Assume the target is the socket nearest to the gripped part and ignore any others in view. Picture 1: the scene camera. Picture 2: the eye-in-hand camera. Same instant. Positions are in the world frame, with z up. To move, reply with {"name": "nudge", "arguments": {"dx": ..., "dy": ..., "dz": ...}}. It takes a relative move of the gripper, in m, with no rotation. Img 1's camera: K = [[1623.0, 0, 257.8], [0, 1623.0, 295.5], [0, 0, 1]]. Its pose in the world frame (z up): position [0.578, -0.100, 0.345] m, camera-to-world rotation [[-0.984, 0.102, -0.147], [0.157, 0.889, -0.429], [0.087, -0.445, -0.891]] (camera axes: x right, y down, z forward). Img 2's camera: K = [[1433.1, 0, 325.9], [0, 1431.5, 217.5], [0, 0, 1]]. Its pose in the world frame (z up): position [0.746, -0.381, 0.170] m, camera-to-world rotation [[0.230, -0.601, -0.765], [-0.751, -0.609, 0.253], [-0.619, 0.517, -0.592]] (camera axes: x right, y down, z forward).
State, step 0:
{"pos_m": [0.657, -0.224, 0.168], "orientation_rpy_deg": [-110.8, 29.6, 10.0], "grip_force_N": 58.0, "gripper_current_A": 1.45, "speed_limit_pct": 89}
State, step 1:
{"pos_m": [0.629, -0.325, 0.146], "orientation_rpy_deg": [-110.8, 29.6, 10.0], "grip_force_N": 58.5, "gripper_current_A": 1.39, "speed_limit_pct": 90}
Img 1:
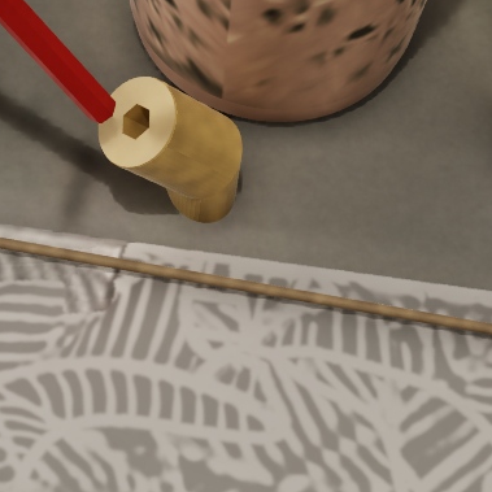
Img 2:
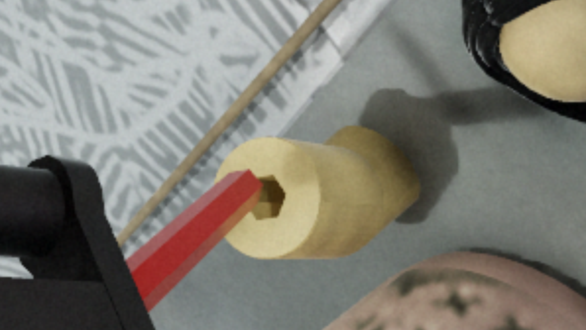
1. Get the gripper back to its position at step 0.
{"name": "nudge", "arguments": {"dx": 0.028, "dy": 0.101, "dz": 0.022}}
